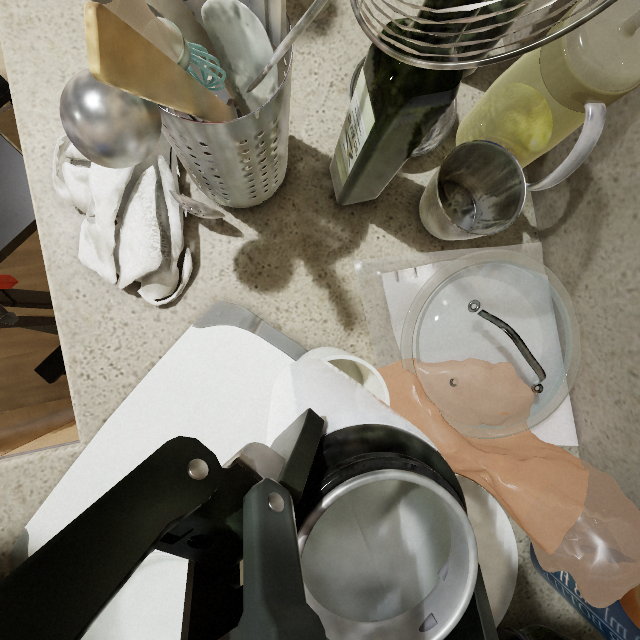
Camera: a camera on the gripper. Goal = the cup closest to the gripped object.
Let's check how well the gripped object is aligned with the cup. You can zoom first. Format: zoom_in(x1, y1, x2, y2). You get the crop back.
zoom_in(160, 300, 490, 630)
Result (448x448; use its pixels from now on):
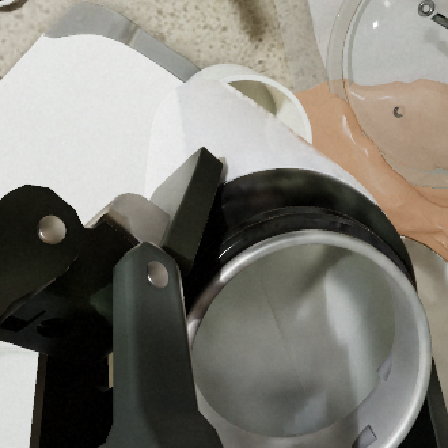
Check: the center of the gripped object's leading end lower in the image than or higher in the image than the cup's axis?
higher
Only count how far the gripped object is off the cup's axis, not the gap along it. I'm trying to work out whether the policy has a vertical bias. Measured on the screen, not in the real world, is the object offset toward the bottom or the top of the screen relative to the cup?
Top
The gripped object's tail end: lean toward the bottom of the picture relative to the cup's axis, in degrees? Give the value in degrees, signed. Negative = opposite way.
0
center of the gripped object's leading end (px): [204, 131]
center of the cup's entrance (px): [245, 143]
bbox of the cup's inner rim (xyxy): [182, 81, 306, 205]
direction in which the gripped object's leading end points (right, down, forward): [-0.13, 0.00, 0.99]
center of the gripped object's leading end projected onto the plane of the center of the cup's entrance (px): [203, 129]
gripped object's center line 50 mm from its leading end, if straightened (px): [212, 150]
